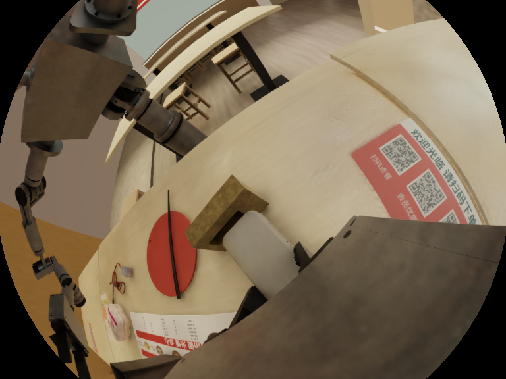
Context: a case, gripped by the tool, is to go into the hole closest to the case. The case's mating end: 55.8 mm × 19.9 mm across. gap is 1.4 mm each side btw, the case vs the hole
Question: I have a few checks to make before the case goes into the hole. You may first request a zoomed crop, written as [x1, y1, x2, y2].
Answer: [190, 180, 340, 330]
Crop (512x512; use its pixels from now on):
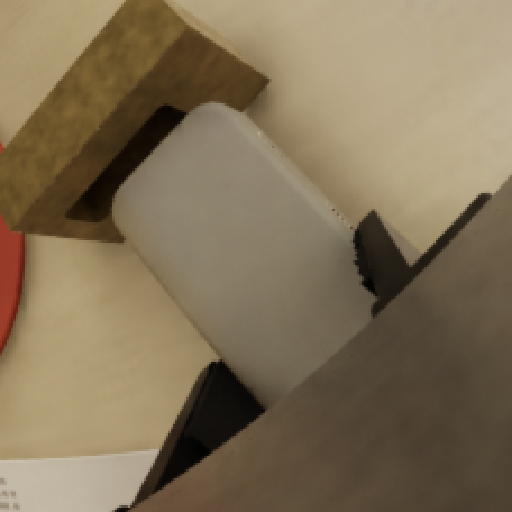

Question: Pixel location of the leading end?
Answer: (165, 152)

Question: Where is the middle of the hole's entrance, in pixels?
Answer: (129, 168)

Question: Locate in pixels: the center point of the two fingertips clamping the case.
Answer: (317, 328)

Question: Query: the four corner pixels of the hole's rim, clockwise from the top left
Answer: (163, 102), (196, 117), (100, 223), (61, 217)

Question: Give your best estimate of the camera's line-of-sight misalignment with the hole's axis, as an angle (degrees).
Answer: 59°

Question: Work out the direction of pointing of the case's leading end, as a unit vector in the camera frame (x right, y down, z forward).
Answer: [-0.62, -0.61, 0.50]

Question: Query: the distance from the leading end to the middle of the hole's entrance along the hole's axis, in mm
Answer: 11.7 mm

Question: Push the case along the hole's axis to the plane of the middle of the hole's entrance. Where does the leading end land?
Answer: (147, 129)

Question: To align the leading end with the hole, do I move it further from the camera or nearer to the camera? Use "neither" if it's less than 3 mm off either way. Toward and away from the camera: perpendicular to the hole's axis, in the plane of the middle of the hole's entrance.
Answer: further

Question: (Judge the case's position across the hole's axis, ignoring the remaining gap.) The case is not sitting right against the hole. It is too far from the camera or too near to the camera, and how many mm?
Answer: Too near to the camera, by 13.0 mm.

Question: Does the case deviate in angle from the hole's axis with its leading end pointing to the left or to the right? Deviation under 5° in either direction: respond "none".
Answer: none

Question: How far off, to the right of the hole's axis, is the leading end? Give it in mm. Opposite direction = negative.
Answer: +13.7

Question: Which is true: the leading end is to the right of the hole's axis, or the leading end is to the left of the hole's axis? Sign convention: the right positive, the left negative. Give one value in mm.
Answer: +13.7

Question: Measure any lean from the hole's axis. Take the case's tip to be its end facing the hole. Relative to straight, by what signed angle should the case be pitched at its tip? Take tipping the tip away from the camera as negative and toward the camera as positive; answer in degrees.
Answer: -5°

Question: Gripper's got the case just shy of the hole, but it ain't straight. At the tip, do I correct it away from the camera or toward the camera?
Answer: Away

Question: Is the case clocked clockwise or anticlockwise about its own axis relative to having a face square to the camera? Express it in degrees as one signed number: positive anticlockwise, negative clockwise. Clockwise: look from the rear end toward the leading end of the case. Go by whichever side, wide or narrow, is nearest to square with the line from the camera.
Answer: +16
